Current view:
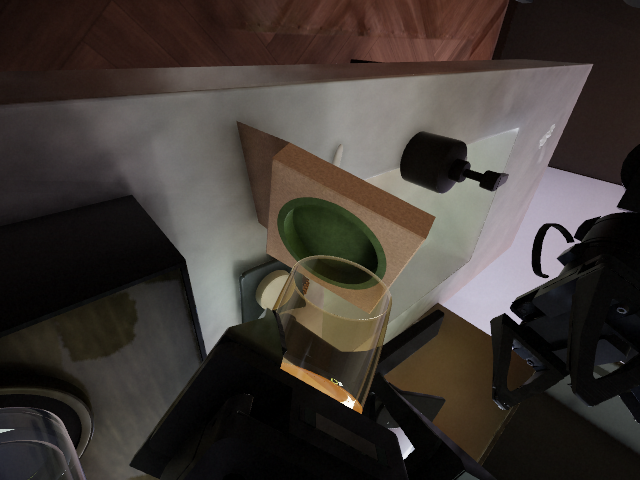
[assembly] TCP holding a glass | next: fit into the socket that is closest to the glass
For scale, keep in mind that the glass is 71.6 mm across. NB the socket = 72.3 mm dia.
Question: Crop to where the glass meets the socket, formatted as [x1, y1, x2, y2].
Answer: [260, 130, 520, 390]
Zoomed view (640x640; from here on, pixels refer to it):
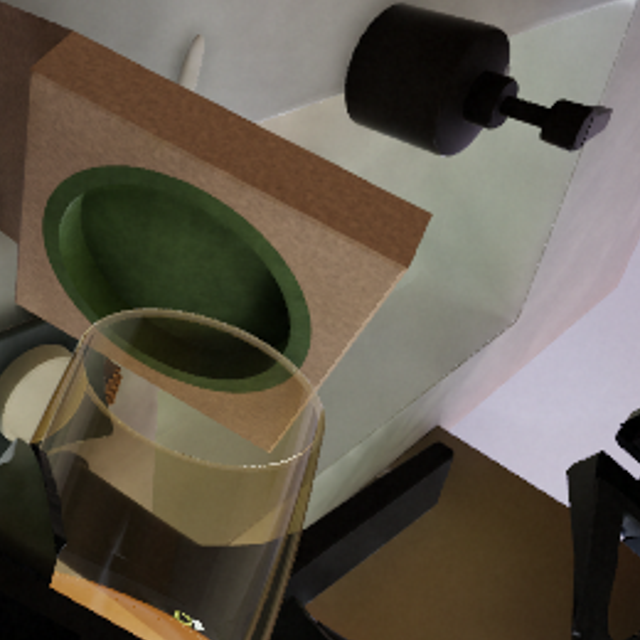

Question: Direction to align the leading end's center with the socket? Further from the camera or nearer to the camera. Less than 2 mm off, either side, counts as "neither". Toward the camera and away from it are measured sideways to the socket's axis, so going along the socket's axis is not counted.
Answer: nearer

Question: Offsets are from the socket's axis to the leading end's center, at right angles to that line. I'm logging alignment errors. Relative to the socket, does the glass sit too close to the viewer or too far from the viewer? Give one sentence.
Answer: It sits too far from the viewer.

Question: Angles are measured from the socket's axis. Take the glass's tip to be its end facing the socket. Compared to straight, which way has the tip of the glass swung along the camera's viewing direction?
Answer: Away from the camera

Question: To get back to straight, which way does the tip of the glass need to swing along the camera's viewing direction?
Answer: Toward the camera

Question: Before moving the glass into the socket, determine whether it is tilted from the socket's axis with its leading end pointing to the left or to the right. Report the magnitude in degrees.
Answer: left, 9 degrees

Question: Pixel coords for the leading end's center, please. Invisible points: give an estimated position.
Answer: (196, 395)

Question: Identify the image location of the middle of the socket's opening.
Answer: (167, 290)

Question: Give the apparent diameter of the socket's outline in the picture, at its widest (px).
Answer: 261 px

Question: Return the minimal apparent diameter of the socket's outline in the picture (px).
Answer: 153 px

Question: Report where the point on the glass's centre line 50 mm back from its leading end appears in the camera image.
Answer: (134, 564)

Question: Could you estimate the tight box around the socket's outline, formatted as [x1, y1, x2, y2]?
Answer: [59, 184, 290, 379]

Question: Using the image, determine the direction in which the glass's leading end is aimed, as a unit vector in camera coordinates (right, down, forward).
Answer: [0.33, -0.70, 0.64]

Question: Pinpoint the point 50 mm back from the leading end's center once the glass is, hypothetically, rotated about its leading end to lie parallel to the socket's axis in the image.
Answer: (103, 550)

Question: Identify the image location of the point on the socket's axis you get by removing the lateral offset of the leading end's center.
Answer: (140, 329)

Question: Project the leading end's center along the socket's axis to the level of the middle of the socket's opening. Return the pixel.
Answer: (220, 354)
